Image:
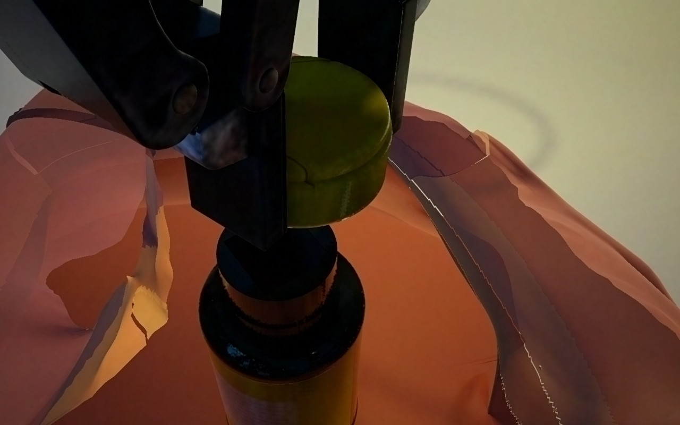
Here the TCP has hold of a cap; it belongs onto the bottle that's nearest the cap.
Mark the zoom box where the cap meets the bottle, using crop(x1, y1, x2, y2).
crop(90, 70, 420, 400)
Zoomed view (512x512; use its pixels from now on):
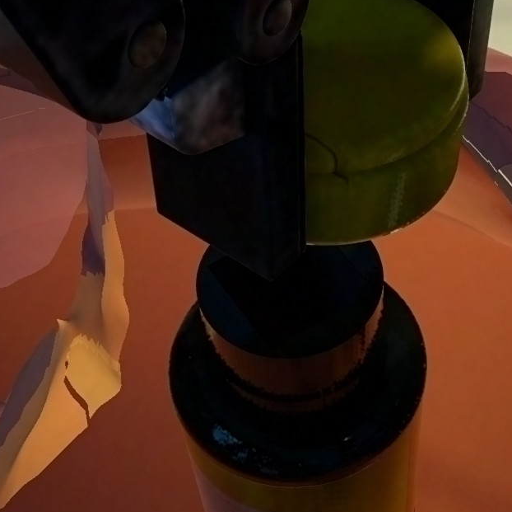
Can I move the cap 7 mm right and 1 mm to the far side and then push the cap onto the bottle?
Not yet. That move goes the wrong way. Swing the cap's tail end 5 deg to the near side, pivoting on its leading end. Move the cap 7 mm left and 1 mm to the far side. Then slide it straight on.
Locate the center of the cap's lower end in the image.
(325, 146)
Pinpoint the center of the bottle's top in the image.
(290, 277)
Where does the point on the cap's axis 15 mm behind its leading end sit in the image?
(325, 67)
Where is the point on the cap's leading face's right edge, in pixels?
(457, 140)
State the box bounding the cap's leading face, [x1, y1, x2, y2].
[190, 62, 458, 245]
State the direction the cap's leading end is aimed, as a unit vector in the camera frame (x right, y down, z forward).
[-0.04, 0.69, 0.73]
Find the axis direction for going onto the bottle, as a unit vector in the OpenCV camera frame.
[-0.01, 0.62, 0.79]
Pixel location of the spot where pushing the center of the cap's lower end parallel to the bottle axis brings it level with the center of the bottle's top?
(331, 280)
